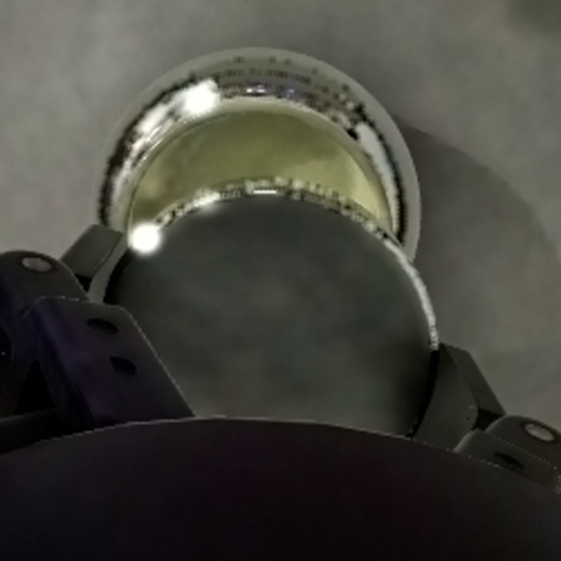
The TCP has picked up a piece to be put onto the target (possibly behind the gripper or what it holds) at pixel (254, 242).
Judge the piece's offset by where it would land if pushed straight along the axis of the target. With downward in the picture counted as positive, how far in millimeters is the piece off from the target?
+13 mm
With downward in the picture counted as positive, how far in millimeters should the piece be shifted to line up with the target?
-13 mm
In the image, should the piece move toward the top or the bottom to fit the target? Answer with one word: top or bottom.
top
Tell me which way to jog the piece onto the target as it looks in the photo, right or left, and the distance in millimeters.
Left, 2 millimeters
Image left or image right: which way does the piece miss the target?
Image right
